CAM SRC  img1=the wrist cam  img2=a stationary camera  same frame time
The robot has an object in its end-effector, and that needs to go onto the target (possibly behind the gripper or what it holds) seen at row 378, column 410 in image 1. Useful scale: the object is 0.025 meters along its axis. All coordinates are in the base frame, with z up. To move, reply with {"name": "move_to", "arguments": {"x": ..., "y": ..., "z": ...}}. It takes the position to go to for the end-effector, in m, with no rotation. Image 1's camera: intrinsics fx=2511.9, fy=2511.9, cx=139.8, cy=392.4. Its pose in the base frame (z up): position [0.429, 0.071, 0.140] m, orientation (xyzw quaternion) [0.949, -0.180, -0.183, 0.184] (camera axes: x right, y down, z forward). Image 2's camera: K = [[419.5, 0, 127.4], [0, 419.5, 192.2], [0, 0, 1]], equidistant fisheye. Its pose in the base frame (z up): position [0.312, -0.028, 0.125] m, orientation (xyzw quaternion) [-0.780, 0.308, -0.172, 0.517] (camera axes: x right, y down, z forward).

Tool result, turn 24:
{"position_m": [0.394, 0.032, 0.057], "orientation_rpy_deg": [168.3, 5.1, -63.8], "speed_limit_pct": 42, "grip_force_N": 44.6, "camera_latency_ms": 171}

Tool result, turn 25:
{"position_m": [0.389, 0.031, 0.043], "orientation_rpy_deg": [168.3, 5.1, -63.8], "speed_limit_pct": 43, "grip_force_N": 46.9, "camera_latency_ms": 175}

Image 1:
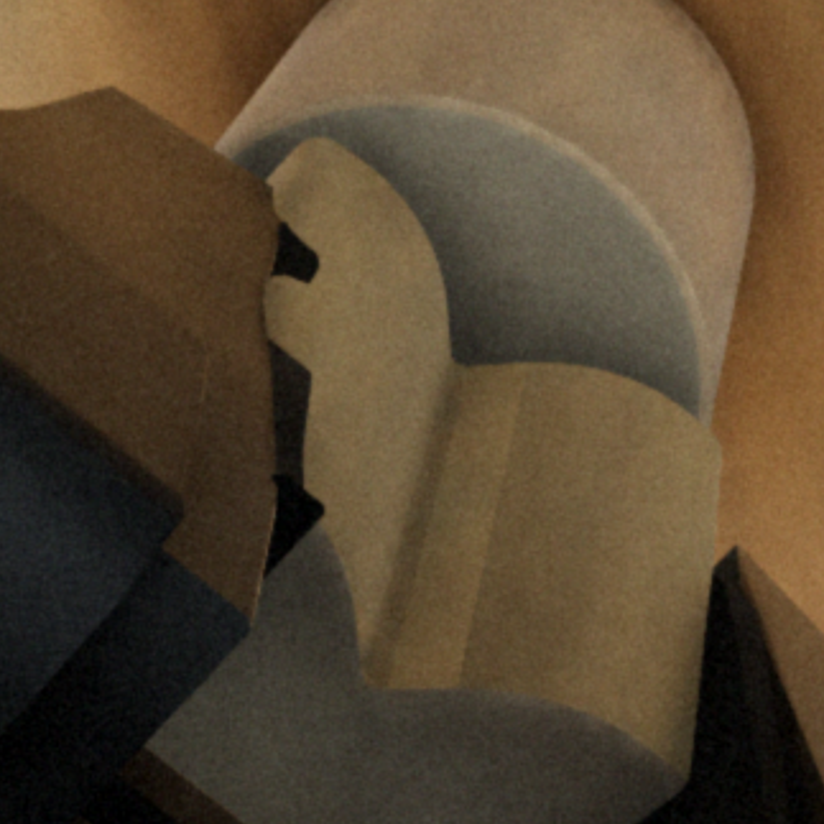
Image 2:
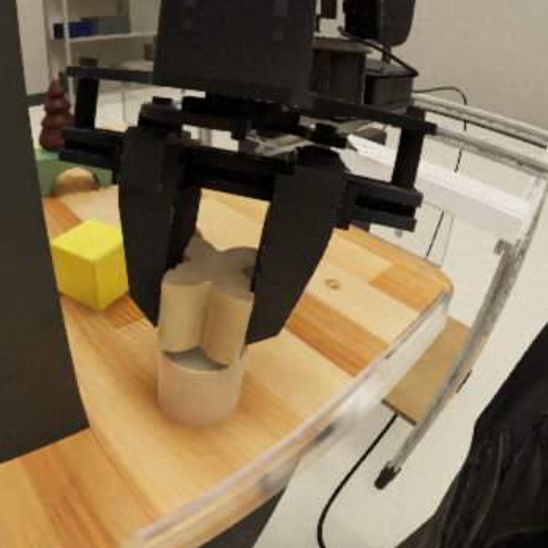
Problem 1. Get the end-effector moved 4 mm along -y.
{"name": "move_to", "arguments": {"x": 0.389, "y": 0.027, "z": 0.043}}
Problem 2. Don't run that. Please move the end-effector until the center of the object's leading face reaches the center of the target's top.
{"name": "move_to", "arguments": {"x": 0.391, "y": 0.032, "z": 0.037}}
